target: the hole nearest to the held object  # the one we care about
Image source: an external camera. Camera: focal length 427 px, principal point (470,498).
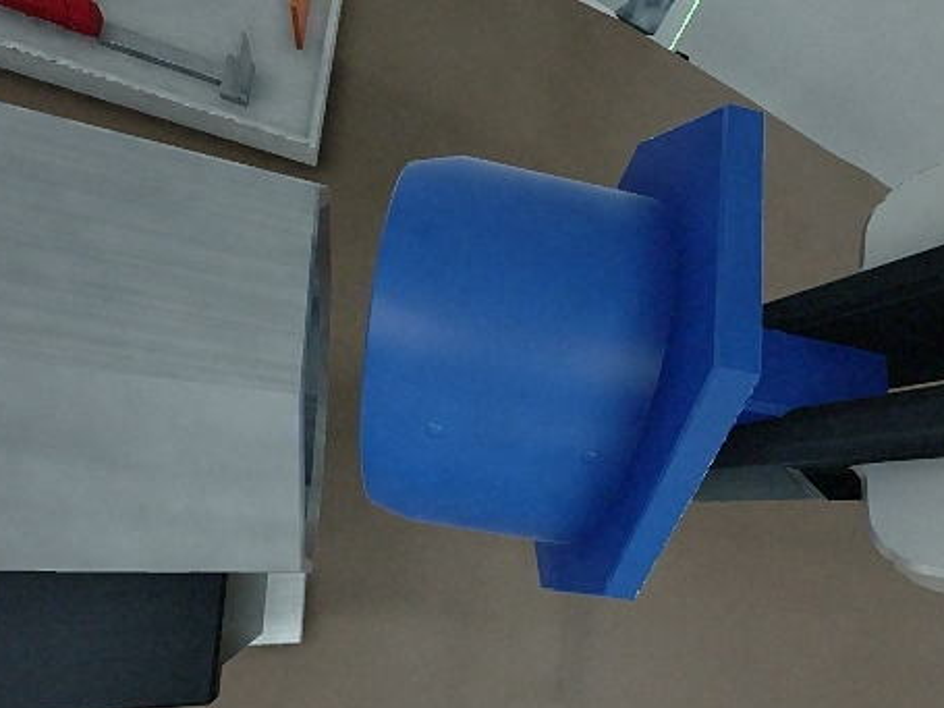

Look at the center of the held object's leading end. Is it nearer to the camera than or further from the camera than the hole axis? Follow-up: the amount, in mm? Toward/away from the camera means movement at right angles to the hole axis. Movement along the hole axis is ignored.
Can't tell exactly from this view: probably between 15.0 mm nearer and 4.0 mm further. I'd look again from closer, or from another side.

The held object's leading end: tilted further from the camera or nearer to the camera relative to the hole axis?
further

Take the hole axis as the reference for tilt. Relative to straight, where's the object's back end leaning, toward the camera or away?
It's leaning toward the camera.

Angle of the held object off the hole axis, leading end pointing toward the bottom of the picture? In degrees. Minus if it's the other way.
-2

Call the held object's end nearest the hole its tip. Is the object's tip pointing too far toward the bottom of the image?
No
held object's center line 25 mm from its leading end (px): (559,382)
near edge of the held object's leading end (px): (365,330)
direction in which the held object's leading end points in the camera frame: [-0.98, -0.16, -0.07]
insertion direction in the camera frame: [-0.95, -0.06, -0.29]
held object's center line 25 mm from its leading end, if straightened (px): (548,376)
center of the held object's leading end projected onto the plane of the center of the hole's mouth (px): (318,340)
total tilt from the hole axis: 14 deg
